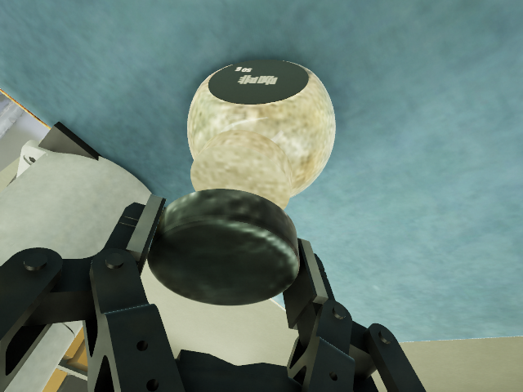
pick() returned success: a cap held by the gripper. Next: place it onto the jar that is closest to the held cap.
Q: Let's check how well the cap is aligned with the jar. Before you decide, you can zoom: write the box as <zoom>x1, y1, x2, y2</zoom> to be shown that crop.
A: <zoom>120, 120, 340, 340</zoom>
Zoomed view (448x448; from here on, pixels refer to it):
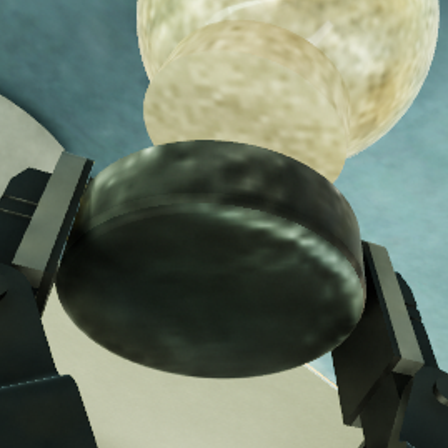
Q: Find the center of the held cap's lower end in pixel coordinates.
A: (218, 244)
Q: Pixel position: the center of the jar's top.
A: (242, 137)
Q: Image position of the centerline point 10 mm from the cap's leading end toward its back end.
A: (214, 281)
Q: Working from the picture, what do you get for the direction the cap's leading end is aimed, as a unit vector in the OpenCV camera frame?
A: [0.00, -0.68, 0.73]
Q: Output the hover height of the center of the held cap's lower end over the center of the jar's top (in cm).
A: 3.12
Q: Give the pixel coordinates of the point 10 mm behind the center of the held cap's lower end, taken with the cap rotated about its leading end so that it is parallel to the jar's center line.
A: (205, 281)
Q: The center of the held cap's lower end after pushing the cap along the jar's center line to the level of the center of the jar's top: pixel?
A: (253, 151)
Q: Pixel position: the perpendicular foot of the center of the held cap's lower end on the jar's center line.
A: (206, 231)
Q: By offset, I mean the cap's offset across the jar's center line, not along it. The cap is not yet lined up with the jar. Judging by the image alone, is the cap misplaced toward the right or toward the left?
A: Toward the right
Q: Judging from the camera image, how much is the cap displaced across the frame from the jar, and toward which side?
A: 3.7 mm toward the right
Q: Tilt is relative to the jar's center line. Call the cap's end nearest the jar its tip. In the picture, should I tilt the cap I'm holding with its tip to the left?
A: No
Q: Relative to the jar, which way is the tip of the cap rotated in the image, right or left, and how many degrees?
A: Left, 11 degrees
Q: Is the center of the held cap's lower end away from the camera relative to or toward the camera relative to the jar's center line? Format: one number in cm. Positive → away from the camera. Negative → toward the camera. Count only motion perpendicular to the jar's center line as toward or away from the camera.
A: +0.34
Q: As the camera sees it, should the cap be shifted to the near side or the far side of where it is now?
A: the near side
